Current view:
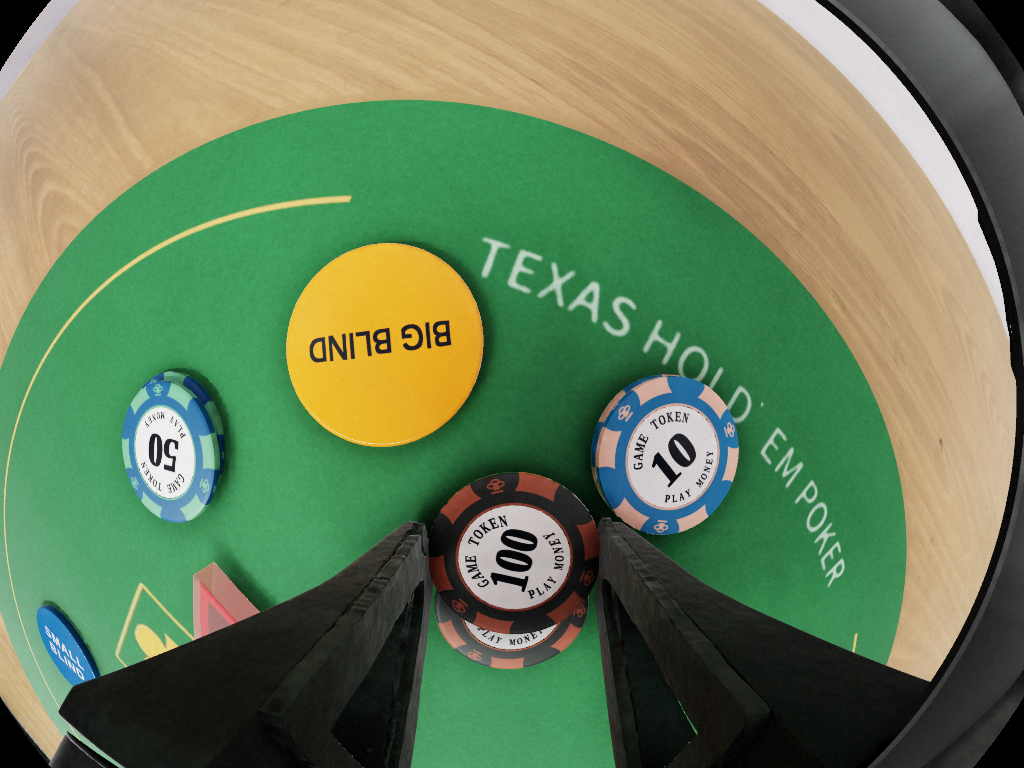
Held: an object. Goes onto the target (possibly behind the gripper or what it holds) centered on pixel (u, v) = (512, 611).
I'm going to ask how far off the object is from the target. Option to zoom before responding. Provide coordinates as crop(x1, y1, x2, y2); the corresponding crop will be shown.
crop(360, 310, 770, 720)
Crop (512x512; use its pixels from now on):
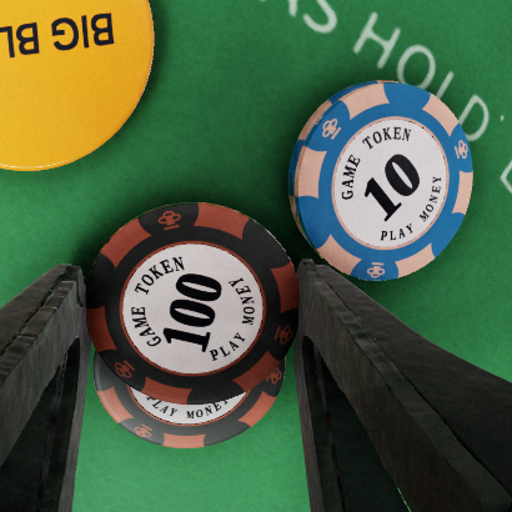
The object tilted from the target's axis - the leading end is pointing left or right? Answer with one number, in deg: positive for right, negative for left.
+4
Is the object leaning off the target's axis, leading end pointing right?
Yes
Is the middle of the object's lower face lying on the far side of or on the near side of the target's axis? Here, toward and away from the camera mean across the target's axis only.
Near side
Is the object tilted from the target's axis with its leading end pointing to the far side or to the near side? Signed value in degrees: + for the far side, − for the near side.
+6
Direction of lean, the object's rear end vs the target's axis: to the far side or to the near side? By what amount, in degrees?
Near side, 6°
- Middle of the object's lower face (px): [192, 306]
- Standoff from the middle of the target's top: 3.8 mm
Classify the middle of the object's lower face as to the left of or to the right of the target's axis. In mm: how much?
Right, 2.8 mm
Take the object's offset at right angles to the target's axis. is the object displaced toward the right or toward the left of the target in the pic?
toward the right
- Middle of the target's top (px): [190, 375]
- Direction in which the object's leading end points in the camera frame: [0.00, 0.11, 0.99]
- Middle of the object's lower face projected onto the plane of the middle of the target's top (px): [191, 298]
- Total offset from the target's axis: 17.5 mm
